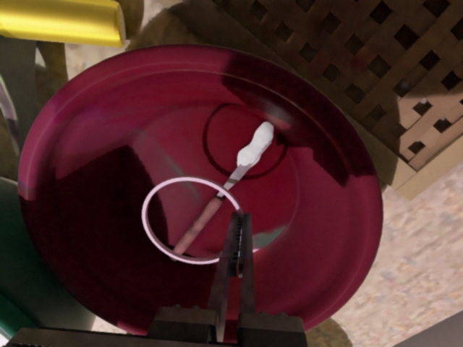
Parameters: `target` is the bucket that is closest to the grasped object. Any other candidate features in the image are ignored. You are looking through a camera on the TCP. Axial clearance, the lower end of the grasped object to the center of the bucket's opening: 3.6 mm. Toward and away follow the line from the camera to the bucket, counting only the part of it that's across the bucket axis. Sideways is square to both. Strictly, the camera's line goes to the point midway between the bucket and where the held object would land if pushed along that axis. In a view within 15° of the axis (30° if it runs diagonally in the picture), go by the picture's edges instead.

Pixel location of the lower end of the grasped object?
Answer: (193, 221)

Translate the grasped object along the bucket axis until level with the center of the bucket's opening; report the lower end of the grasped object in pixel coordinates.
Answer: (194, 219)

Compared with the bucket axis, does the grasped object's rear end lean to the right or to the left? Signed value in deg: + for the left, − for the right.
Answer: 1

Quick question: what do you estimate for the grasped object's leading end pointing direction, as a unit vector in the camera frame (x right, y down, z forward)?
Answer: [0.10, -0.40, 0.91]

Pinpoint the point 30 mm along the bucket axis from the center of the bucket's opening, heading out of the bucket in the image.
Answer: (182, 267)

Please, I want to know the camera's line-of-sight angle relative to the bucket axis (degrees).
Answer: 43

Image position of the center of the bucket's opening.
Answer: (191, 241)

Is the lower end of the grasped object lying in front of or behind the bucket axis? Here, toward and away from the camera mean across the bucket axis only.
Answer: In front

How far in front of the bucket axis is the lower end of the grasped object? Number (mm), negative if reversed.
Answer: 24.6
